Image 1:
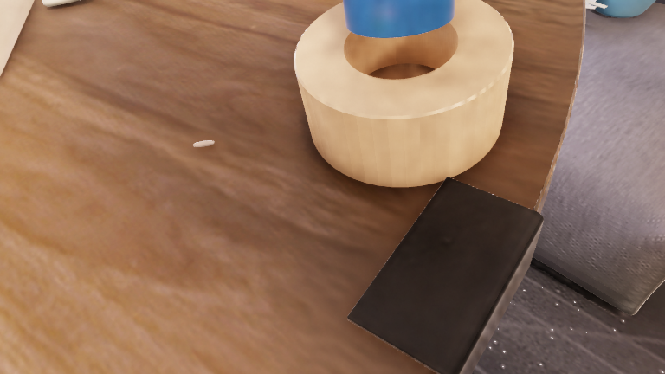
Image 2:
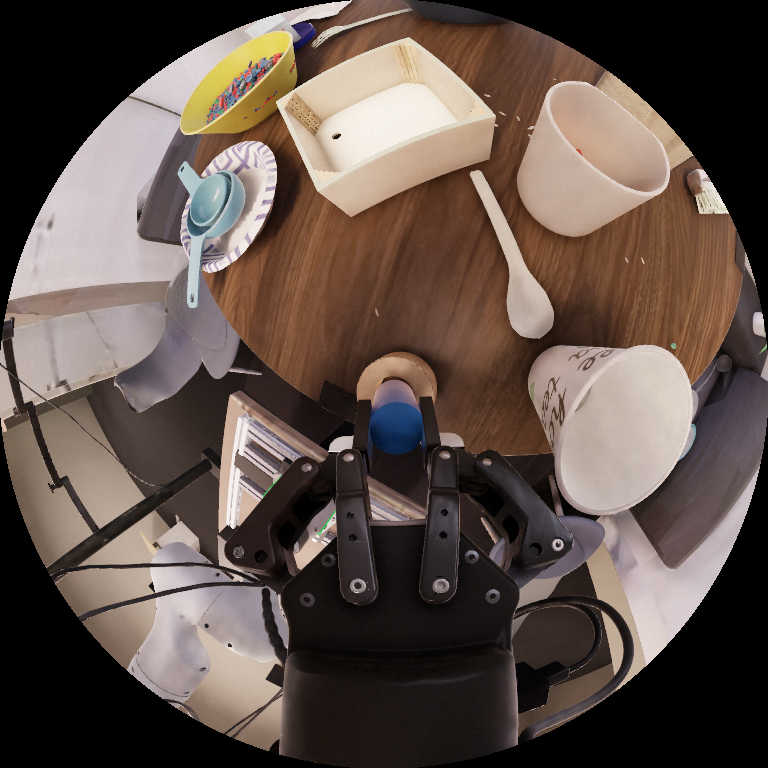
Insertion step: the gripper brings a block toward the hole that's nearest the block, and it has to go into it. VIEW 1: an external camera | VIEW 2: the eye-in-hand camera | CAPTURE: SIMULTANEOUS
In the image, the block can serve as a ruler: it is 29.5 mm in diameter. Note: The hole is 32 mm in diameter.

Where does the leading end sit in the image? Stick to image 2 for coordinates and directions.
(394, 399)
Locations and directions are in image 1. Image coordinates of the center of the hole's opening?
(399, 42)
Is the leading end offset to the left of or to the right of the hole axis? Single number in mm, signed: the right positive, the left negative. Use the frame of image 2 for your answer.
2
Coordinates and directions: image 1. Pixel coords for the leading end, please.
(399, 19)
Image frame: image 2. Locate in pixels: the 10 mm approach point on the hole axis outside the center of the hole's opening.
(390, 400)
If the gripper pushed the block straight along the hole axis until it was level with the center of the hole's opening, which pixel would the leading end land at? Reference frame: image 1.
(400, 39)
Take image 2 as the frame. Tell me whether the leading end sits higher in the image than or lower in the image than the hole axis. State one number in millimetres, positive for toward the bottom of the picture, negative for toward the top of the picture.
0
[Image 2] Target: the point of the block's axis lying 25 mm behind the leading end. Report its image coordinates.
(395, 409)
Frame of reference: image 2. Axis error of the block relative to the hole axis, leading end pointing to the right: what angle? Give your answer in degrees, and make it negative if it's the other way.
-15
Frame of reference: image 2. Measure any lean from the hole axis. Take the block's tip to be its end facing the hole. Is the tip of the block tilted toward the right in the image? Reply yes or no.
no
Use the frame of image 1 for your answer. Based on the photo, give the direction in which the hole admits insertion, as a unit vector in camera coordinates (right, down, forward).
[0.15, 0.63, 0.77]
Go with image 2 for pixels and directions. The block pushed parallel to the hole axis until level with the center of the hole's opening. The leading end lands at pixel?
(396, 396)
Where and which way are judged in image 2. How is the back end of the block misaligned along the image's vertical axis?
Tilted up
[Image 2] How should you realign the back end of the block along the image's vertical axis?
Tilt it down
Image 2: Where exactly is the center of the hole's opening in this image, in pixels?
(393, 396)
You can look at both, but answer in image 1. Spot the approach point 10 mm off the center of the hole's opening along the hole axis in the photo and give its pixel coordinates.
(398, 10)
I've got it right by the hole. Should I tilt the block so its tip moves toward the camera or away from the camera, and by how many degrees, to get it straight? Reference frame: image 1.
Tip away from the camera, 15°
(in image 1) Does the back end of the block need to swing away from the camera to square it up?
No
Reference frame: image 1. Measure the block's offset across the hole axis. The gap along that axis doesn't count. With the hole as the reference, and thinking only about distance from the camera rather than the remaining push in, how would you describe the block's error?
Further from the camera than the target
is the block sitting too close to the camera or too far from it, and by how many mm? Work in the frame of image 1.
too far from the camera, 2 mm
